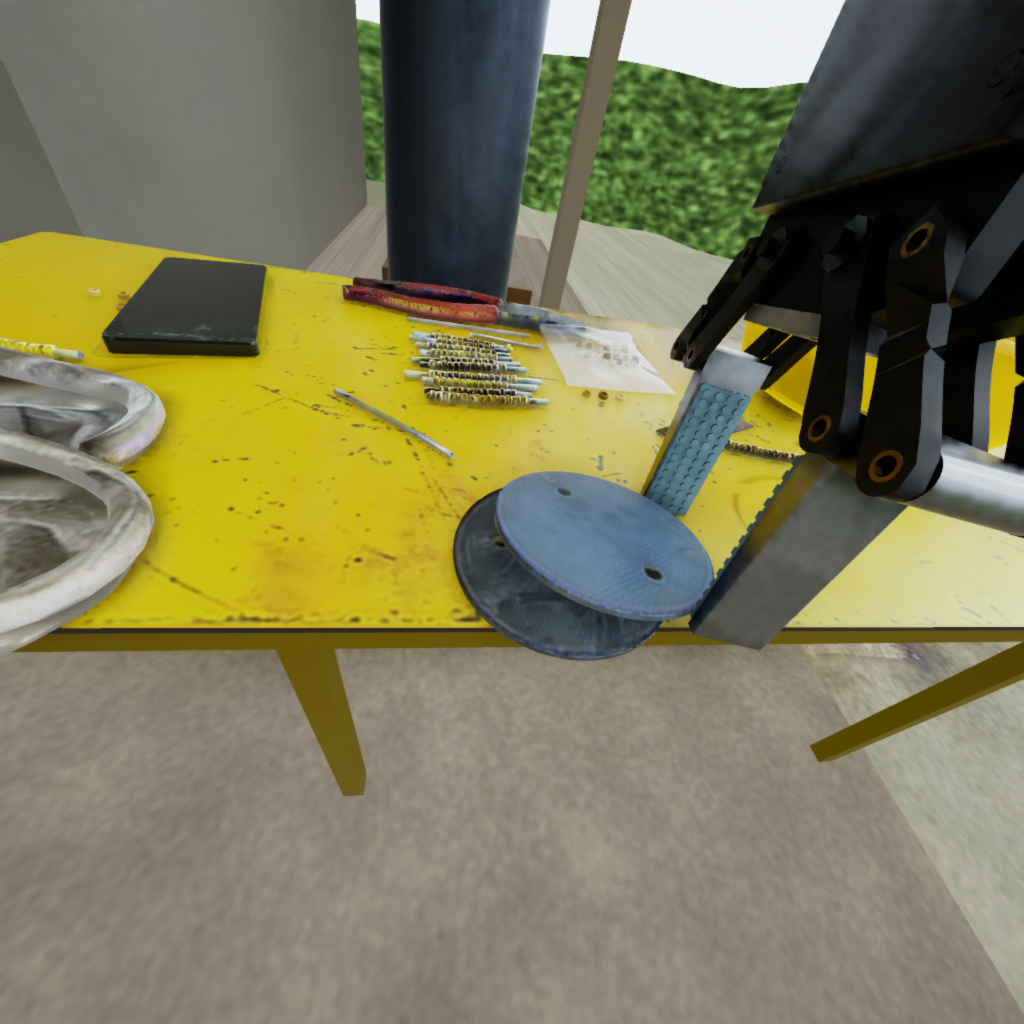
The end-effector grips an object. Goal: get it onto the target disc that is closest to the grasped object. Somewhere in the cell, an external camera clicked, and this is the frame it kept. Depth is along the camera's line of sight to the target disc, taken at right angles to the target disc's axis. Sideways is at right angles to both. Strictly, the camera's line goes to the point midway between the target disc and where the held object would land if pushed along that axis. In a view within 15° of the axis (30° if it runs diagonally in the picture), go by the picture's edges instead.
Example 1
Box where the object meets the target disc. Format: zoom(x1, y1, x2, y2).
zoom(280, 350, 750, 820)
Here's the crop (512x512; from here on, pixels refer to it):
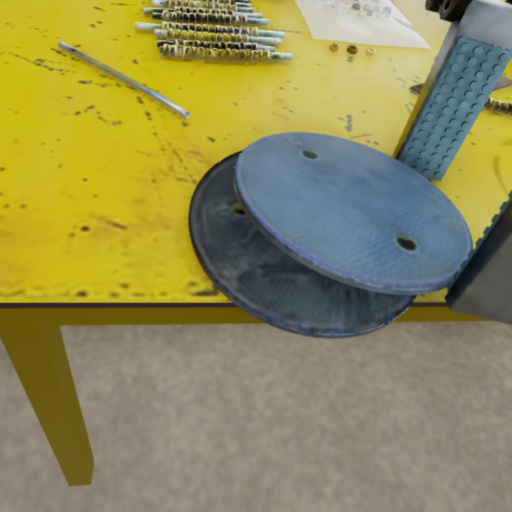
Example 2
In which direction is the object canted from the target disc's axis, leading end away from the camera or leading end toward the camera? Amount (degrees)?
toward, 10°
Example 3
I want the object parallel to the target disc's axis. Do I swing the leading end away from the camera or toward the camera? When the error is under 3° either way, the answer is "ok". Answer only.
away
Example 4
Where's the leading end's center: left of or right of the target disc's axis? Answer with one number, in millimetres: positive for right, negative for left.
10.6
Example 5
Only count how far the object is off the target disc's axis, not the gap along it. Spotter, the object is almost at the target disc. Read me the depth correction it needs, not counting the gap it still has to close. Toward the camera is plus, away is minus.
+9.7 mm
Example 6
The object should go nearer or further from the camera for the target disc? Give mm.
Nearer, 9.7 mm.
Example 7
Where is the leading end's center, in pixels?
[350, 199]
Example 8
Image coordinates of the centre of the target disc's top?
[309, 221]
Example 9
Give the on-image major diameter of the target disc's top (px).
248 px
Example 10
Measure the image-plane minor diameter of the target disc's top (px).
179 px
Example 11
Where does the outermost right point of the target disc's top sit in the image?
[426, 273]
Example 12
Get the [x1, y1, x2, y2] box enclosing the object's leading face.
[233, 136, 470, 294]
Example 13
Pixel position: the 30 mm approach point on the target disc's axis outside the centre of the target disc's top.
[332, 161]
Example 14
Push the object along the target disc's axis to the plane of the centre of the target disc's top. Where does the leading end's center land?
[342, 216]
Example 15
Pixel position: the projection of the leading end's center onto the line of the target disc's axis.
[315, 204]
